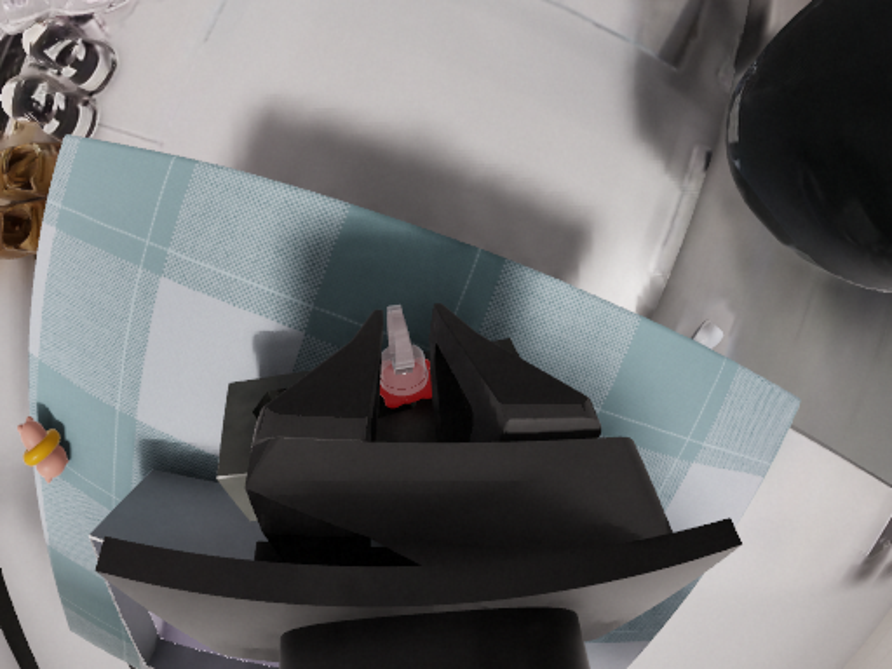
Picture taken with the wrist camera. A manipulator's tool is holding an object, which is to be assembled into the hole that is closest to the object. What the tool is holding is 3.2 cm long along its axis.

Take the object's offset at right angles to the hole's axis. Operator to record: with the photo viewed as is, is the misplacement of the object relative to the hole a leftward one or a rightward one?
Rightward
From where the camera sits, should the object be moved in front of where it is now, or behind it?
in front
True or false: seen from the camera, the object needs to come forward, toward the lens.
True
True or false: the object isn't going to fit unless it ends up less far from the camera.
True
